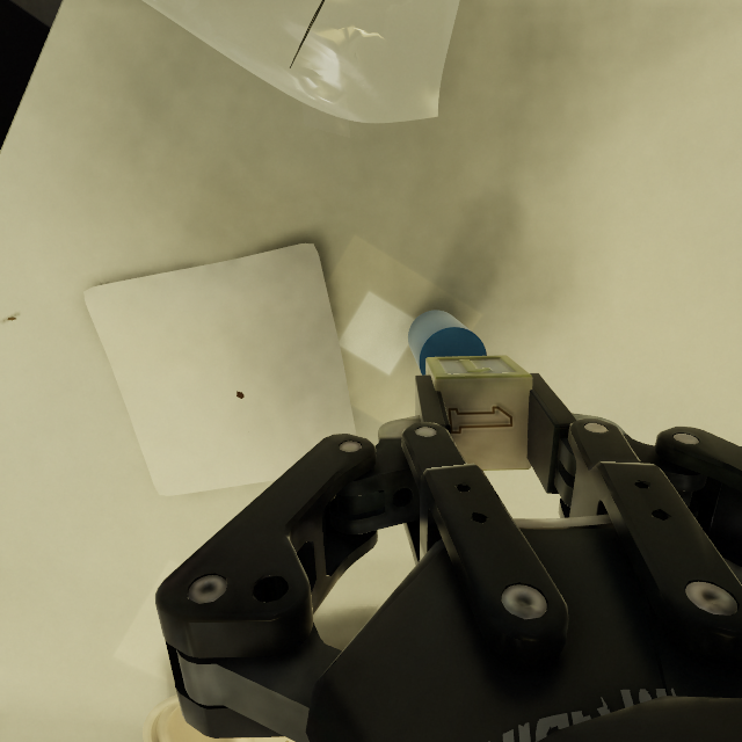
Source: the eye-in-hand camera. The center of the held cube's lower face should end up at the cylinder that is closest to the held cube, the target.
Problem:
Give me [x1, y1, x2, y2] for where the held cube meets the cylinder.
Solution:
[360, 300, 540, 480]
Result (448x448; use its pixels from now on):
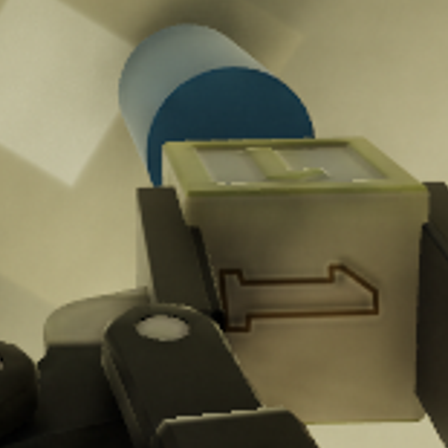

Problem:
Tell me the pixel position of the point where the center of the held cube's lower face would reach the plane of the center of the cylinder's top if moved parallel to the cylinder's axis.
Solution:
[227, 184]

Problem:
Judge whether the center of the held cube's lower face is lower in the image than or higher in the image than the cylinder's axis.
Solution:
Lower

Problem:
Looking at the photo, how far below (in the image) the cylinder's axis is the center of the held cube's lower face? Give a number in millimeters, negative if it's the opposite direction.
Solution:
6

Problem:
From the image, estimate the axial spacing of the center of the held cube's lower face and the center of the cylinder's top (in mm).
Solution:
34

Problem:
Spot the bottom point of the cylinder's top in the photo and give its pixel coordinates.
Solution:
[228, 234]

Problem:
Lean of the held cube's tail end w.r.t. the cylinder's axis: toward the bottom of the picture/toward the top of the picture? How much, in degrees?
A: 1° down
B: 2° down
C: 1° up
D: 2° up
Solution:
D

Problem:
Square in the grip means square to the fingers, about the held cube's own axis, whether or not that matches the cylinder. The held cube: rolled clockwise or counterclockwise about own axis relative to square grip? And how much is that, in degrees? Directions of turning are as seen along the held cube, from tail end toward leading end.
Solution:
1° counterclockwise

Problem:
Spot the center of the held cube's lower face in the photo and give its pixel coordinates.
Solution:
[265, 241]

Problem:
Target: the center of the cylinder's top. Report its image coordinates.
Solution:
[231, 151]
